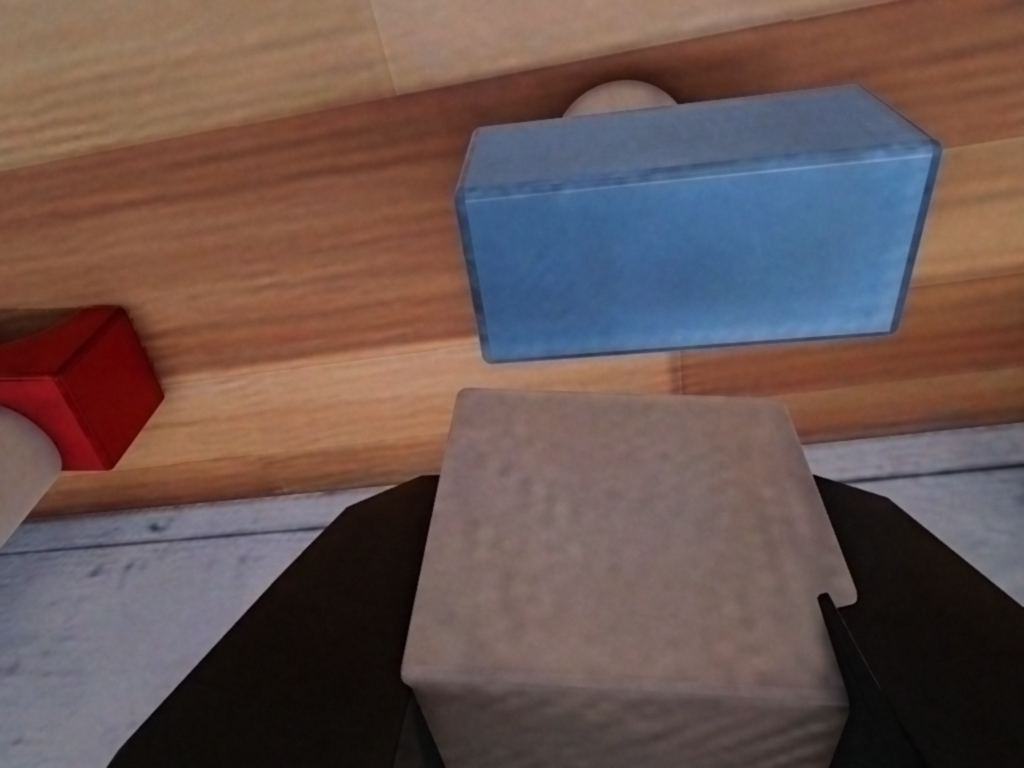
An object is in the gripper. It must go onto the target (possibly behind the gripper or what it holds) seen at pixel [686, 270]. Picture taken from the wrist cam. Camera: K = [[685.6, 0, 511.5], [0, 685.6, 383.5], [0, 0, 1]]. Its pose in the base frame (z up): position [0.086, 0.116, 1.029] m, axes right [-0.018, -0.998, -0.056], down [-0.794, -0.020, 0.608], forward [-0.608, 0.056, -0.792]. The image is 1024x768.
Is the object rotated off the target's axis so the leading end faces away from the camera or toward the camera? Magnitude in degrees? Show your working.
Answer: If it were straight, the object would be seen about 47° from end-on
It's seen about 48° from end-on
Its back end leans 48 - 47 = 1° away from the camera, so its leading end points toward the camera
So: Toward, 1 degree
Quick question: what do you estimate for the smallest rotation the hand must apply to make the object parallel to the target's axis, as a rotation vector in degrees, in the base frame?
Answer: [1, 1, 0]
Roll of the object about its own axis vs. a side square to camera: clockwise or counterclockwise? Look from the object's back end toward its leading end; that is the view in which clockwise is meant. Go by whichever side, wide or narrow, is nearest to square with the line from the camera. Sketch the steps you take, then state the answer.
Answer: Across its leading end, its midline runs from (464, 491) to (751, 504)
Square to the camera, that would run from (466, 502) to (754, 493)
So it's rolled about 6° clockwise
So: Clockwise
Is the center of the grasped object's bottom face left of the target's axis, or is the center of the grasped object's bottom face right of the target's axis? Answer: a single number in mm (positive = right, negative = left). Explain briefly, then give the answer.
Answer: Leading end at (606, 497), target at (686, 270)
Gap along the axis ≈ 34.0 mm
Pushed straight on, it lands at (593, 323)
Its miss has a component of 100.3 px left
Scale that way ≈ 7.29 px/mm
Offset = 100.3 / 7.29 = 13.8 mm
So: -13.8
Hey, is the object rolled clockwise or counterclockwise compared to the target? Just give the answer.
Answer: Clockwise
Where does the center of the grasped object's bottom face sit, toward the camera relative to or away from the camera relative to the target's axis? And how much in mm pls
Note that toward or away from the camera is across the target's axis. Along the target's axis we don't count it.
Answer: Away, 5.5 mm
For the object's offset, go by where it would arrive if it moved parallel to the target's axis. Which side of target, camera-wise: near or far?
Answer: Far.
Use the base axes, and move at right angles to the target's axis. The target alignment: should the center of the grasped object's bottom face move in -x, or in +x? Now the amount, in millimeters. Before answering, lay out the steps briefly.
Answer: Move right ≈ 13.7 mm, along [0.24, -0.97, 0.00]
Move away from the camera ≈ -5.5 mm, along [-0.97, -0.24, 0.00]
x: 13.7 × 0.24 + -5.5 × -0.97 = 8.6 mm
So: +x, 8.6 mm
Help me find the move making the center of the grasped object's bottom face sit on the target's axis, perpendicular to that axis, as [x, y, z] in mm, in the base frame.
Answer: [8.7, -12.0, 0.0]
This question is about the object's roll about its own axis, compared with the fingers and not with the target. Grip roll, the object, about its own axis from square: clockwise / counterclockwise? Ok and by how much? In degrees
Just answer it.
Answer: Clockwise, 6 degrees
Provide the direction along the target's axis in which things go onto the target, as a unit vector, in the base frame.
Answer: [0.00, 0.00, -1.00]
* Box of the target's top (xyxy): [449, 142, 950, 369]
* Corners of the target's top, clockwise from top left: (449, 193), (950, 142), (900, 340), (483, 369)
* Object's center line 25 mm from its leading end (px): (619, 743)
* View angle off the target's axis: 30 degrees
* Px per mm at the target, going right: 7.6
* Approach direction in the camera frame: [0.06, -0.61, 0.79]
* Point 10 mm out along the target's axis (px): (698, 308)
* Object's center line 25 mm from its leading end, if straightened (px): (623, 740)
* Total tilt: 1 degree
